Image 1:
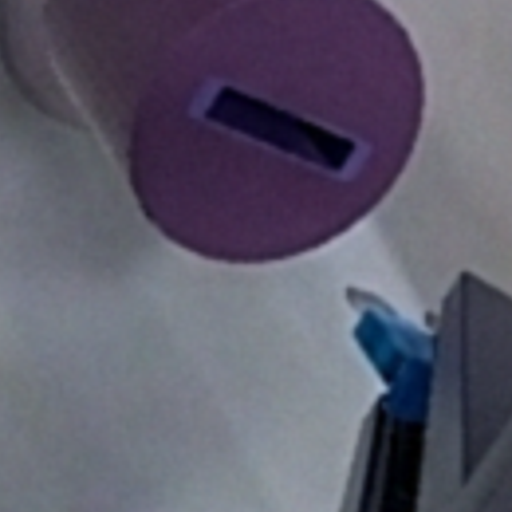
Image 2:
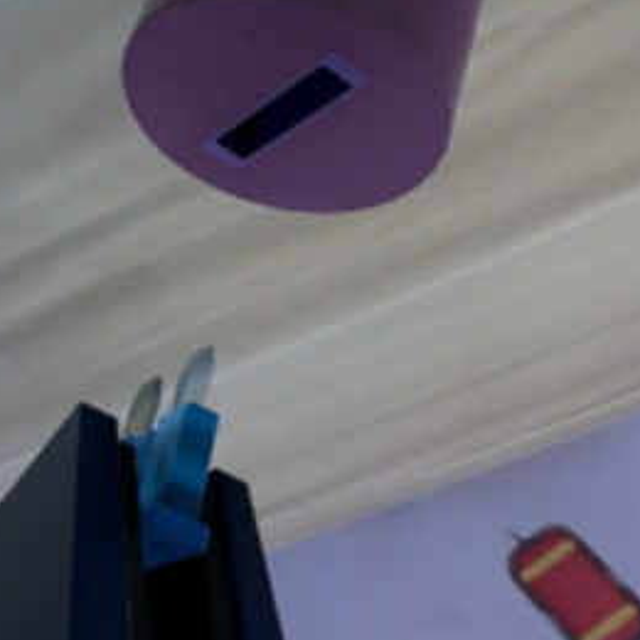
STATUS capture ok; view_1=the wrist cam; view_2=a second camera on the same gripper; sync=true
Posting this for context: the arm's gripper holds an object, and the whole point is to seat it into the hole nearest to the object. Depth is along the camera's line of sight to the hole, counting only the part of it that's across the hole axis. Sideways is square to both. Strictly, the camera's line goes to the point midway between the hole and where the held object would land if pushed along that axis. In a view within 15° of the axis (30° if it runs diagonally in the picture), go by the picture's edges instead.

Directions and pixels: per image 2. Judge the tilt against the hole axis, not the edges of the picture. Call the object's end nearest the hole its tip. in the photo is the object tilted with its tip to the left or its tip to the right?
left
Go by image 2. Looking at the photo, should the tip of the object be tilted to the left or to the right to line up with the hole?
To the right.
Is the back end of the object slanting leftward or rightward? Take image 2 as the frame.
It slants rightward.
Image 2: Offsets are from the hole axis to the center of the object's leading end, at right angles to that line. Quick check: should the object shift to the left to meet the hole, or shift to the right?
It should shift to the right.
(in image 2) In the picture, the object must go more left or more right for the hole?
More right
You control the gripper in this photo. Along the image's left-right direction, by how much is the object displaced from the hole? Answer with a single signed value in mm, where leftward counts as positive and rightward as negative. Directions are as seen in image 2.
+2 mm
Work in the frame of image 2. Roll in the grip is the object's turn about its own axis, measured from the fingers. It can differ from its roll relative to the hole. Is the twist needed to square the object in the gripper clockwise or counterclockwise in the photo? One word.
clockwise
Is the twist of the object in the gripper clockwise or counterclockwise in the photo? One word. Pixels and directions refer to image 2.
counterclockwise
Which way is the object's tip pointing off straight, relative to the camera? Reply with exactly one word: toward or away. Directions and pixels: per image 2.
away
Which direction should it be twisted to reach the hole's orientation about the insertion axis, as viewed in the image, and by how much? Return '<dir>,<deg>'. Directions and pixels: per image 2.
clockwise,3
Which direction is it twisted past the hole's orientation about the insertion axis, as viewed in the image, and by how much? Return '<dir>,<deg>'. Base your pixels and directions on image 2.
counterclockwise,3
